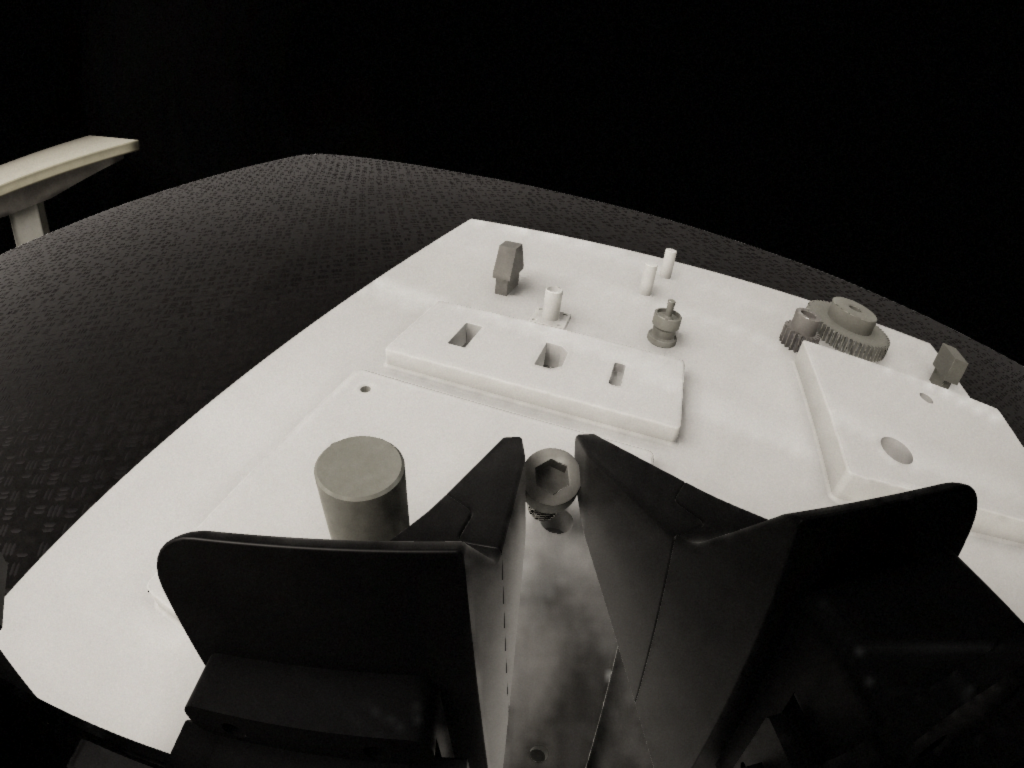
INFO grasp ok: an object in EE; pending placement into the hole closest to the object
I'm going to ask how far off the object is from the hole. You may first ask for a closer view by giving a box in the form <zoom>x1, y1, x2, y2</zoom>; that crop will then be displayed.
<zoom>420, 350, 610, 540</zoom>
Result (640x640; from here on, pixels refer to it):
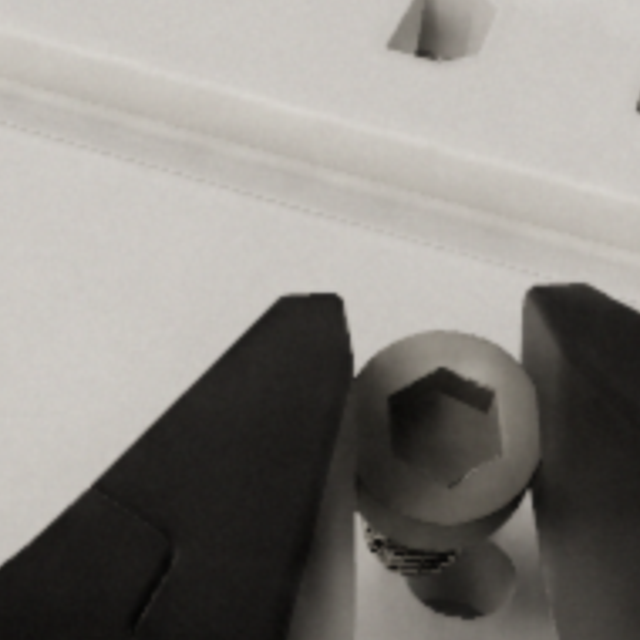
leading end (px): [414, 525]
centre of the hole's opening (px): [461, 572]
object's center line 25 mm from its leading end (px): [440, 438]
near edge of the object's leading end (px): [401, 575]
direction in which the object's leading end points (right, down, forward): [-0.01, 0.45, 0.89]
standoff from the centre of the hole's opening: 4.9 mm
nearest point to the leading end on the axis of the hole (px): [470, 533]
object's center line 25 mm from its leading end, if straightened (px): [463, 284]
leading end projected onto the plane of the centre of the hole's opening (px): [405, 564]
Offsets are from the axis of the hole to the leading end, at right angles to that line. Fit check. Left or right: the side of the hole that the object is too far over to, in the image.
Left
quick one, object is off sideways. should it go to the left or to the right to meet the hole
to the right
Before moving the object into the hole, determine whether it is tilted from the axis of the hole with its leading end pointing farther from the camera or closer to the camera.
farther
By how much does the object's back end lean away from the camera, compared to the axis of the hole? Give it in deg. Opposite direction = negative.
-28.3
